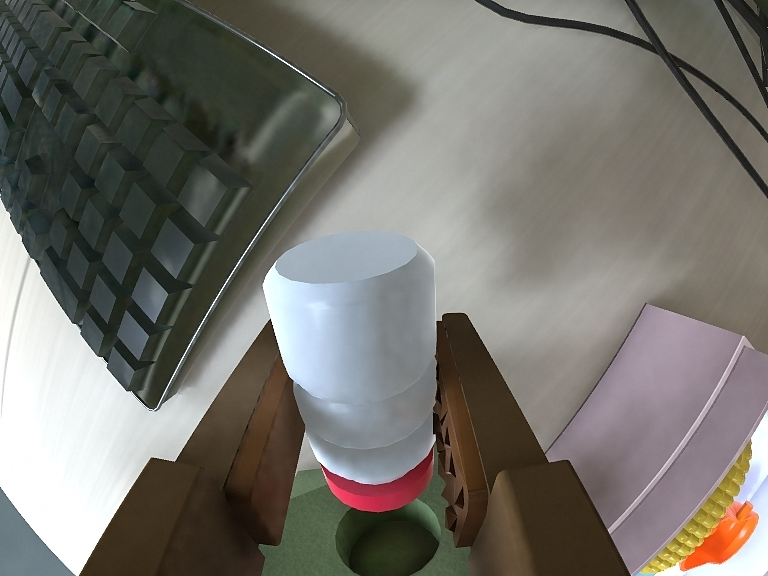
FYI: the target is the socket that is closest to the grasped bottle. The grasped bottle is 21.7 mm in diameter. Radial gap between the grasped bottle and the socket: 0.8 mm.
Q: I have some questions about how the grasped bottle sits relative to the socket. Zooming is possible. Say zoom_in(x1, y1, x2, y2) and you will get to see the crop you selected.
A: zoom_in(110, 106, 580, 576)
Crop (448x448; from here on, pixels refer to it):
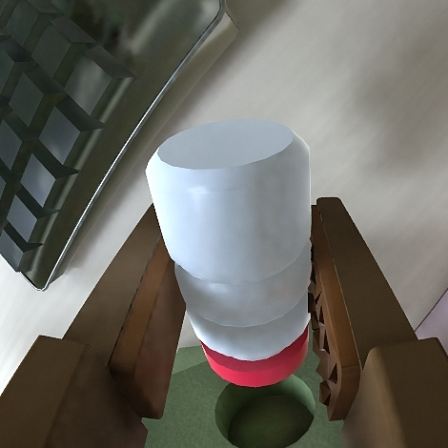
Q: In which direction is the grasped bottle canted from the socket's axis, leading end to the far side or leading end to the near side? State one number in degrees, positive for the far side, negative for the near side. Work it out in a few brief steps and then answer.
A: If it were straight, the grasped bottle would be seen about 39° from end-on
It's seen about 36° from end-on
Its rear end leans 39 - 36 = 3° to the near side, so its leading end points to the far side
So: 3
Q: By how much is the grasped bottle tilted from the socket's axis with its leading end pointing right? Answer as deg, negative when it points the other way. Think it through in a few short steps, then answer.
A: Leading end at (256, 345)
30 mm back along its center line: (237, 228)
If it were straight, that would be at (227, 224)
The difference has a component of 8.3 px right
At about 6.6 px/mm, that's 8.3 / 6.6 = 1.3 mm
Its rear end leans asin(1.3 / 30) = 2° that way, so its leading end points left
So: -2
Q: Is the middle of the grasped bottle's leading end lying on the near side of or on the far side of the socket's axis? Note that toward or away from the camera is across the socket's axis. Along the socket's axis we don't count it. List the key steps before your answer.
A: Leading end at (256, 345), socket at (264, 408)
Gap along the axis ≈ 18.7 mm
Pushed straight in, it lands at (268, 389)
Its miss has a component of 16.9 px to the far side
Scale that way ≈ 3.44 px/mm
Offset = 16.9 / 3.44 = 4.9 mm
So: far side
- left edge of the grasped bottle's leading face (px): (206, 355)
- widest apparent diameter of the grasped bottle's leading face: 103 px
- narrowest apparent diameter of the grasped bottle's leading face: 80 px
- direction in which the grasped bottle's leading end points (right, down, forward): [0.09, 0.90, 0.43]
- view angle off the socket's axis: 28 degrees
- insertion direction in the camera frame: [0.14, 0.91, 0.39]
